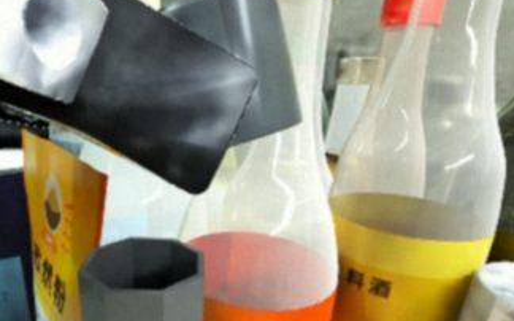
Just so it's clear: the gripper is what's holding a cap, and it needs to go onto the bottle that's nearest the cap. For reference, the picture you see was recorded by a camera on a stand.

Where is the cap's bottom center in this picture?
(223, 145)

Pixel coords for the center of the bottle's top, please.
(144, 261)

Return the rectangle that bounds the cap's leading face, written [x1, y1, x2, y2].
[148, 122, 303, 167]

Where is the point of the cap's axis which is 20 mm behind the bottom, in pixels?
(198, 48)

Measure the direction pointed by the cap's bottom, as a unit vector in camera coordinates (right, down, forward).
[0.27, 0.94, 0.22]

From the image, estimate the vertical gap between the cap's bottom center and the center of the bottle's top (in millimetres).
24.9 mm

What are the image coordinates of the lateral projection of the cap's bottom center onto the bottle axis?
(141, 148)

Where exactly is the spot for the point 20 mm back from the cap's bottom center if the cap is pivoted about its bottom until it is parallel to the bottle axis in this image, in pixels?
(229, 41)

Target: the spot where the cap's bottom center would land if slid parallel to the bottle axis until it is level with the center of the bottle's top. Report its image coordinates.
(218, 250)

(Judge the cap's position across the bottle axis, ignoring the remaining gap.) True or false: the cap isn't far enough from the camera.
False

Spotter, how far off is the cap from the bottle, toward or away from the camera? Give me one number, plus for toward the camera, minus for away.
-6.2 mm

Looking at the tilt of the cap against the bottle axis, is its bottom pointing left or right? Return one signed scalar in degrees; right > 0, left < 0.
17.1

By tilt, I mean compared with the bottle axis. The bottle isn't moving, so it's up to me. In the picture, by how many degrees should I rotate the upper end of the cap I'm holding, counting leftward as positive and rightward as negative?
-17.1°

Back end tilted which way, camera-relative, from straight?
Away from the camera.

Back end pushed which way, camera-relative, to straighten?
Toward the camera.
